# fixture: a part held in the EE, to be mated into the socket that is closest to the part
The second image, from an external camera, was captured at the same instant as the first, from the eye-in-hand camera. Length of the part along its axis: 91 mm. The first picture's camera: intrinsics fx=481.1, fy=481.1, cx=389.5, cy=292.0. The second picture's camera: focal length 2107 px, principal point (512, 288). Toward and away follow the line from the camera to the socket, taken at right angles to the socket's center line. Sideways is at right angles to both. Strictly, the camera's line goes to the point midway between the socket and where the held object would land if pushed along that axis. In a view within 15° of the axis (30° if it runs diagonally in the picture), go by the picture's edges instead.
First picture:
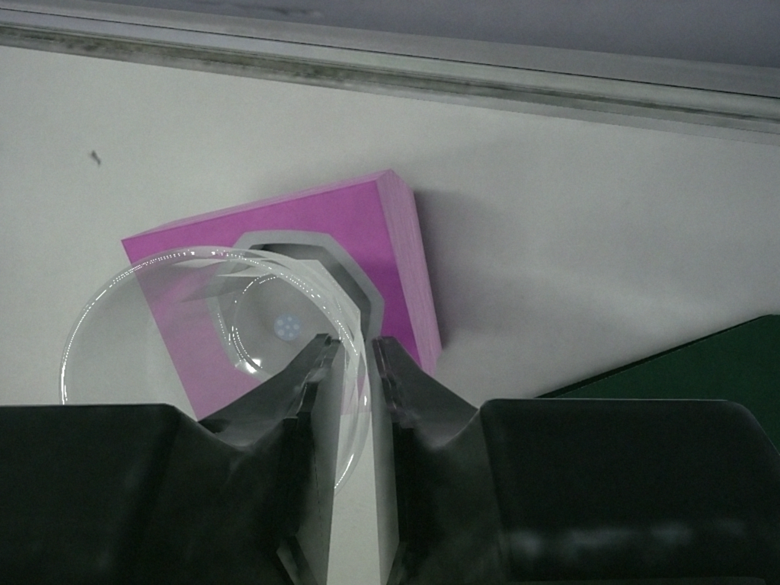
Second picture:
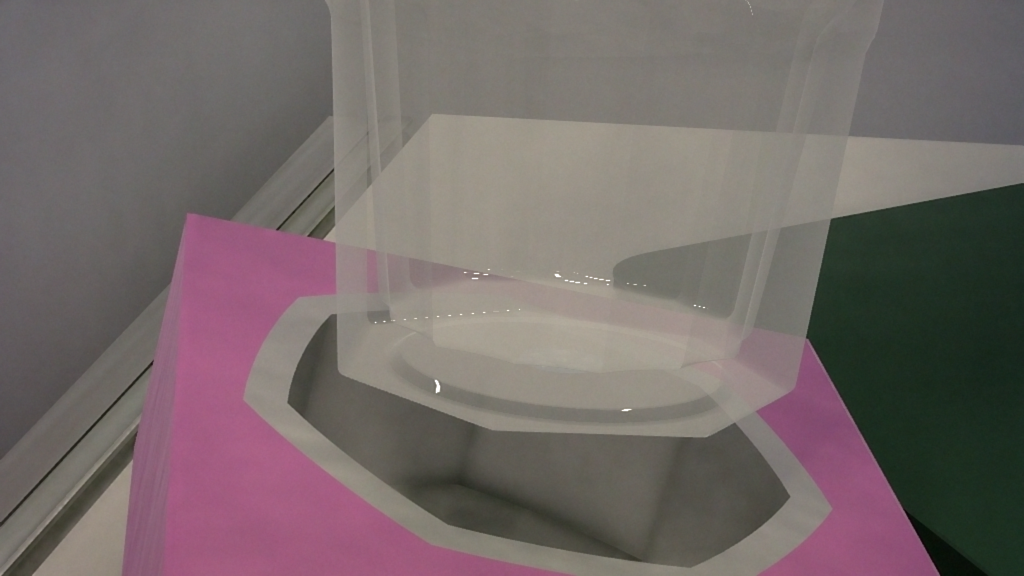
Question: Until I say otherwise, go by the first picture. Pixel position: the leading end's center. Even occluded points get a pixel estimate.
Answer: (288, 326)

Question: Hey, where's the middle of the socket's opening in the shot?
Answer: (293, 316)

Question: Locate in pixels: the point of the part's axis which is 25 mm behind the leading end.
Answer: (274, 340)

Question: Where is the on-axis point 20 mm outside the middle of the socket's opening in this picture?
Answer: (278, 334)

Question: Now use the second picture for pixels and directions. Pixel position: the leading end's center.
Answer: (560, 369)

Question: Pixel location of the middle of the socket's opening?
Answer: (538, 422)

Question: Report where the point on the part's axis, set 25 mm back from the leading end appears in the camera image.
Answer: (576, 199)

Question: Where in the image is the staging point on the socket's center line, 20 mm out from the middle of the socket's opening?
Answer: (575, 300)

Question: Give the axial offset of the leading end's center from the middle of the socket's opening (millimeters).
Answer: 8.9

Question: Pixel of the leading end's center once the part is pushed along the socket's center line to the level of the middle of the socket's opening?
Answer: (544, 423)

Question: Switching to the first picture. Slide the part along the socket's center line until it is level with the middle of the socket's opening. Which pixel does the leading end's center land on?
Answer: (294, 318)

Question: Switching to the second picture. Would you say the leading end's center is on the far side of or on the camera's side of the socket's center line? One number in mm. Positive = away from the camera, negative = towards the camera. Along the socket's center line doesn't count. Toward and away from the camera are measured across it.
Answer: 0.4

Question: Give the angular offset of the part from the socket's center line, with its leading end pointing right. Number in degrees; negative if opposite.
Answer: 11

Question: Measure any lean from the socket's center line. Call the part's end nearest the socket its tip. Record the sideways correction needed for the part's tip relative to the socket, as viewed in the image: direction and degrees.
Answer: Left, 11°

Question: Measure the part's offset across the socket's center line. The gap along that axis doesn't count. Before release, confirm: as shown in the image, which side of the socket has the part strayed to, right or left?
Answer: Right

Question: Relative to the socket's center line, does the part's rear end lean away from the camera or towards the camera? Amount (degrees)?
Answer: 7° away

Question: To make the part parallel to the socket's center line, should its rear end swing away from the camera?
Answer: no

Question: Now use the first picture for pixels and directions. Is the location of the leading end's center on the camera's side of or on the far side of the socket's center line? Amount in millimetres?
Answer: 0.4 mm to the far side

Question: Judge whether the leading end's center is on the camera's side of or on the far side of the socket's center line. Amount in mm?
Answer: 0.4 mm to the far side
